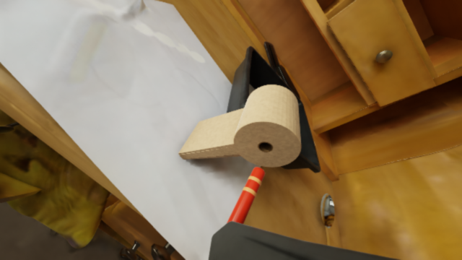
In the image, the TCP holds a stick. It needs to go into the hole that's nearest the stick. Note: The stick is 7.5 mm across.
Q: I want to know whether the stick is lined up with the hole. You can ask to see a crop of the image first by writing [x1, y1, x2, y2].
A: [200, 110, 320, 230]
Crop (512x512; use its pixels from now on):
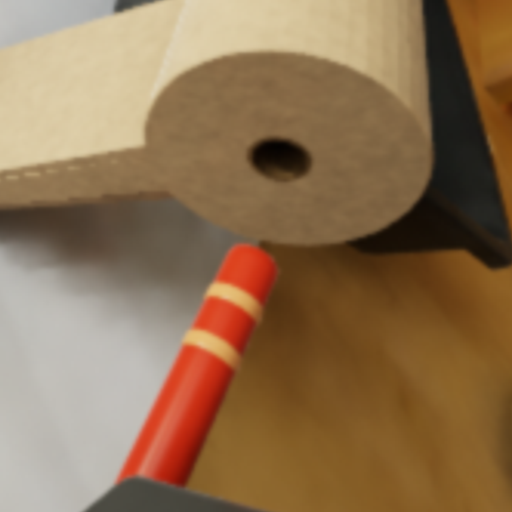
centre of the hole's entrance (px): (279, 159)
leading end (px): (256, 256)
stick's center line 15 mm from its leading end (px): (210, 356)
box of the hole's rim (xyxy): [251, 140, 307, 178]
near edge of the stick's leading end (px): (257, 243)
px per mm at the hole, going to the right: 6.2
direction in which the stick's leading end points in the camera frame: [0.48, -0.69, 0.54]
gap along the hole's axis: 23 mm
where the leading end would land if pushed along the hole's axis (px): (275, 136)
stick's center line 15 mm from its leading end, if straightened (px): (240, 360)

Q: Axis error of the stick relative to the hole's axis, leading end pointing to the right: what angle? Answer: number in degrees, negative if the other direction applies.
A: 14

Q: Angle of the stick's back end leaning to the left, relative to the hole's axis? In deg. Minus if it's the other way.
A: 14

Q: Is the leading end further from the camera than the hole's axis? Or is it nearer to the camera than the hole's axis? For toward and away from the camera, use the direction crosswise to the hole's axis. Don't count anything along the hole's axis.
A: nearer

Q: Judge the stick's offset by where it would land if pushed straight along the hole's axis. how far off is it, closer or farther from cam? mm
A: closer, 5 mm

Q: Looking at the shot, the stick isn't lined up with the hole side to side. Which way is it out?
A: Left

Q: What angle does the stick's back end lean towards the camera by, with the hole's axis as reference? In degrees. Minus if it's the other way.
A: -8
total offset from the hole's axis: 5 mm
